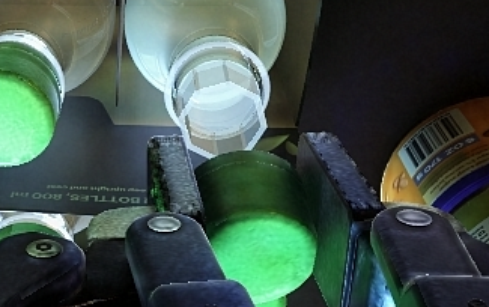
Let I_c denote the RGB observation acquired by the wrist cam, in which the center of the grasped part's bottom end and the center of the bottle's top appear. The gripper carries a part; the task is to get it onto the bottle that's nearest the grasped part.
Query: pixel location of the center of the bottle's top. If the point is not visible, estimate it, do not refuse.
[222, 122]
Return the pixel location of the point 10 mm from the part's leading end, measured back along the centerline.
[247, 234]
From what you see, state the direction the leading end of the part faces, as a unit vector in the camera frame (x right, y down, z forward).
[-0.02, -0.64, 0.77]
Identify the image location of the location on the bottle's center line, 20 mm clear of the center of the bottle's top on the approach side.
[229, 163]
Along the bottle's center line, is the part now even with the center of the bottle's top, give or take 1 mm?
No
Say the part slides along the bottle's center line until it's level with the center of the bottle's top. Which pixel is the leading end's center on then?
[226, 129]
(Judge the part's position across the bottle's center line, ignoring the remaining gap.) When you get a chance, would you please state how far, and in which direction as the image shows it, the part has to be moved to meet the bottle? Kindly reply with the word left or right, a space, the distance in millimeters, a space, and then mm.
left 1 mm
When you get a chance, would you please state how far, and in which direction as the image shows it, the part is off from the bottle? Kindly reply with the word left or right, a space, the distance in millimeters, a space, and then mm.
right 1 mm
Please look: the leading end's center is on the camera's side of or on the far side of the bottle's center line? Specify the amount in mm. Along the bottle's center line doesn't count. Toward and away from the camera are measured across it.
2 mm to the far side
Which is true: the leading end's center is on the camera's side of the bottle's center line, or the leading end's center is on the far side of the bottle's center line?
Far side
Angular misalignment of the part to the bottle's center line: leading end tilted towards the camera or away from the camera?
Towards
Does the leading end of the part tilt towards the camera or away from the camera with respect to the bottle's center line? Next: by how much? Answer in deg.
9.8 degrees towards
